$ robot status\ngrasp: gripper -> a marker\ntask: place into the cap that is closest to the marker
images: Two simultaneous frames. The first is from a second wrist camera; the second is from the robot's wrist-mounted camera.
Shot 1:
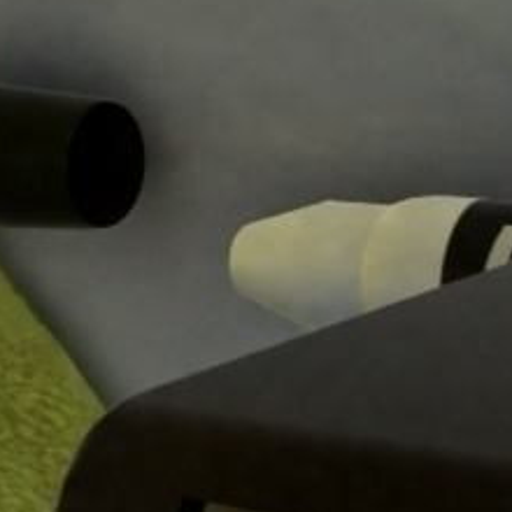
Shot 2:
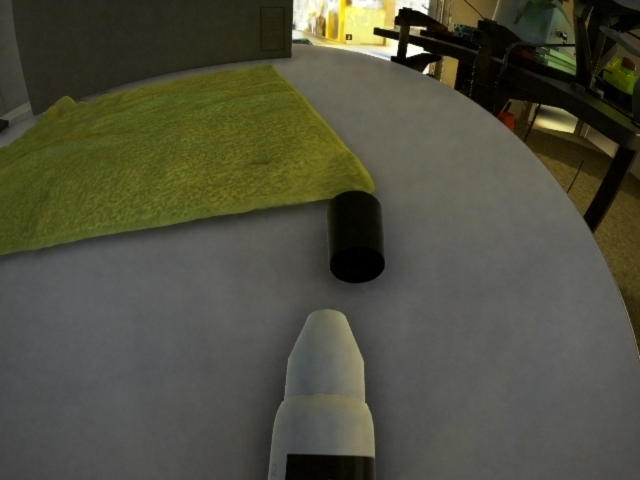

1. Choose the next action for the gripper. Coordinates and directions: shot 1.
Shift the marker 9 mm toward the top of the picture and 1 mm nearer to the camera. Then guide it straight in.
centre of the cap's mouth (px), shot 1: [105, 164]
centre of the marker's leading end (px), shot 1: [249, 259]
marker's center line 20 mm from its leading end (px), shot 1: [406, 275]
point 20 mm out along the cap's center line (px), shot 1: [247, 176]
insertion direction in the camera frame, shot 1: [-0.85, -0.08, 0.52]
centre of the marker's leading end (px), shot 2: [326, 319]
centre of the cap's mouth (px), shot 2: [357, 265]
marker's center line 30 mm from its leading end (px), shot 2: [322, 467]
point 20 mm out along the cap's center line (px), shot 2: [360, 330]
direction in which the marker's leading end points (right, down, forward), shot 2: [0.04, -0.68, 0.73]
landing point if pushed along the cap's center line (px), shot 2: [329, 250]
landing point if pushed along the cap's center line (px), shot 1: [104, 243]
